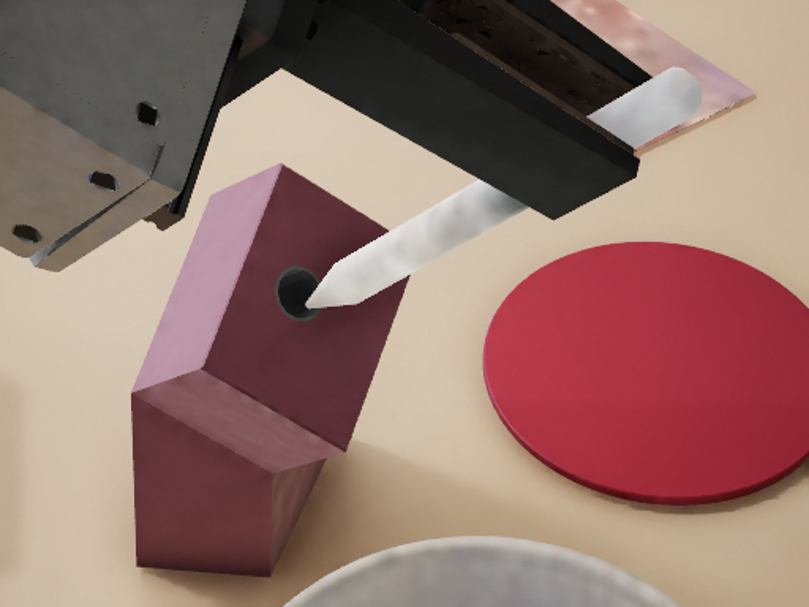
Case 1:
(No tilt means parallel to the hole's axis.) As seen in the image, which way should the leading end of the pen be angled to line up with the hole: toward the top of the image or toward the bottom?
top
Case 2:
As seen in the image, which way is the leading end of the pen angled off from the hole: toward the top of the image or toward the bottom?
bottom
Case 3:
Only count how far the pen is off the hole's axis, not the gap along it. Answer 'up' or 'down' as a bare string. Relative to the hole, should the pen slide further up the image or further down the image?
up
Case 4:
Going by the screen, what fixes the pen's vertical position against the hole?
Bring it higher
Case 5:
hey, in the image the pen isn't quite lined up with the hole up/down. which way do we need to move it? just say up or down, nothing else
up
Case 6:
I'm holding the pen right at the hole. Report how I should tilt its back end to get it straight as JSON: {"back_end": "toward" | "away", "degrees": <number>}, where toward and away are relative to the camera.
{"back_end": "toward", "degrees": 5}
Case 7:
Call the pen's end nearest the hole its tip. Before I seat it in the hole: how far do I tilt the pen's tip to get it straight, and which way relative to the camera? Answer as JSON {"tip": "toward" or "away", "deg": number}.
{"tip": "away", "deg": 5}
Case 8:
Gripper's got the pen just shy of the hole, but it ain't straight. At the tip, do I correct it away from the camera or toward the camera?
Away
